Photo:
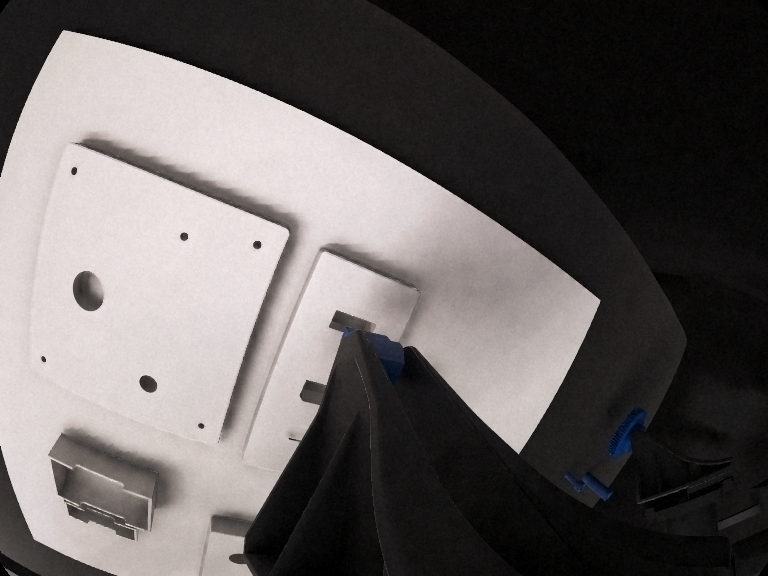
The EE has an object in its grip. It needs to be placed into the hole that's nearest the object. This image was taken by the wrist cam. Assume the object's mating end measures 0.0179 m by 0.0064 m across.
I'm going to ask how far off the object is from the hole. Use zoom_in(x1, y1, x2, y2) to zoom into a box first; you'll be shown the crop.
zoom_in(310, 290, 420, 400)
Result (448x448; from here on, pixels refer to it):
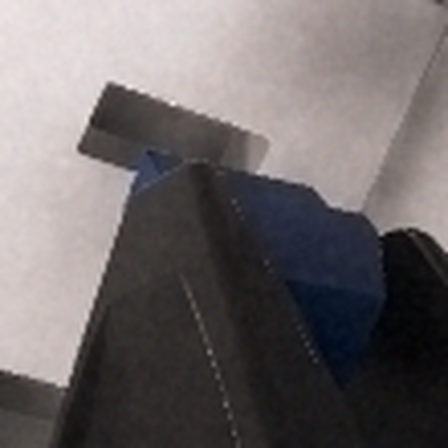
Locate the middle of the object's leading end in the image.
x=219, y=198
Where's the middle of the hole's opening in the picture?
x=177, y=146
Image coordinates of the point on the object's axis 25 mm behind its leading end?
x=309, y=330
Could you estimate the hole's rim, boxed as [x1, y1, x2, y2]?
[76, 80, 274, 206]
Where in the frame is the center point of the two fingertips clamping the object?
x=275, y=209
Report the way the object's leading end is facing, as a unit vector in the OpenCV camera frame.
[-0.34, -0.29, 0.90]
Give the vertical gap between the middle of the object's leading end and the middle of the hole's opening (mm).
18.1 mm
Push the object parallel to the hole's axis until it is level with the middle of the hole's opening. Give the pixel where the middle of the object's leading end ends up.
x=172, y=132
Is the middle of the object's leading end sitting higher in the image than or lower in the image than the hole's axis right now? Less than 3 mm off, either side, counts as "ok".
ok
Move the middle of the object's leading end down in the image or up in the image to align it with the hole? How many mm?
down, 1.6 mm
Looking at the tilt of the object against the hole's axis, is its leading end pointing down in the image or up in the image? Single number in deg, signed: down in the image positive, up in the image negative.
-2
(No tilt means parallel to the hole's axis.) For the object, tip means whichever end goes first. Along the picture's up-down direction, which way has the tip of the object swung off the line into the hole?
Upward
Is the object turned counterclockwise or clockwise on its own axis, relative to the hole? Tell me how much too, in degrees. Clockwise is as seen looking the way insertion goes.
counterclockwise, 5 degrees
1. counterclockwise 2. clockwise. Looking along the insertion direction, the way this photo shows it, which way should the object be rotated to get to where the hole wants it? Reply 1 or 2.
2
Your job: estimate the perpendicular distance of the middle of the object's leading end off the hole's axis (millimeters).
1.7 mm
